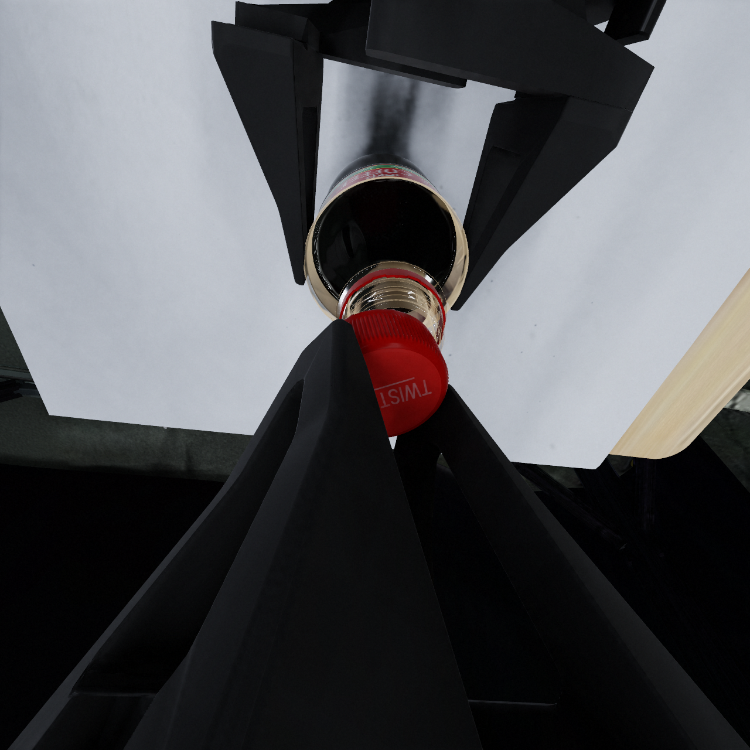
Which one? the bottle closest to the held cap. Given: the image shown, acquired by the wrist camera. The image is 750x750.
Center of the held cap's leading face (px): [376, 362]
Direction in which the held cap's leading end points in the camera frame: [-0.16, -0.61, 0.78]
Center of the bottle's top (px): [394, 346]
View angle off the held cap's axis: 37.3°
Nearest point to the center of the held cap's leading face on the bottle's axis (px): [396, 361]

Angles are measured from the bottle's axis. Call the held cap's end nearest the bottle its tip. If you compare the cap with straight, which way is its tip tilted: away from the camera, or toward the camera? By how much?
Toward the camera, 3.0 degrees

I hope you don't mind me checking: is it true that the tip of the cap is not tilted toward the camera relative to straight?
No
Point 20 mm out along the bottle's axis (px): [399, 395]

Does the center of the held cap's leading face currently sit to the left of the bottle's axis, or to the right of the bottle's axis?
Left

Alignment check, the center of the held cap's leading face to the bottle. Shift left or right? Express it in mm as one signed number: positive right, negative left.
4.8

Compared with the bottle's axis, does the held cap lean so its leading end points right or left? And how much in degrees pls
8.3° left
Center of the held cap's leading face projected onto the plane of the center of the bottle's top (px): [375, 348]
